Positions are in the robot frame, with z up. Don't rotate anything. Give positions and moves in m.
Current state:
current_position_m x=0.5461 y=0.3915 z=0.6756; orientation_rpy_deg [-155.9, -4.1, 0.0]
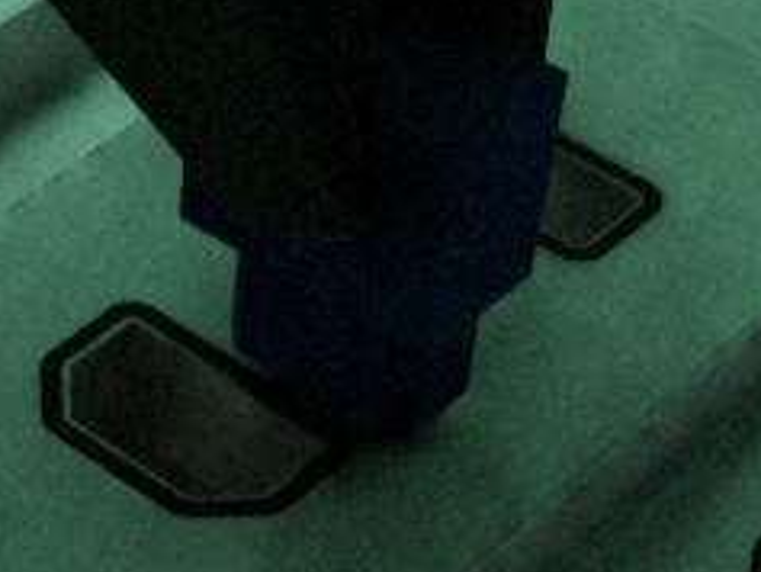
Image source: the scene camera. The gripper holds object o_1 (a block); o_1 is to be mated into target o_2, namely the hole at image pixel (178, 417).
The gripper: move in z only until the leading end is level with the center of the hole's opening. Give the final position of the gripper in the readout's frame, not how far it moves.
x=0.5461 y=0.3915 z=0.6730
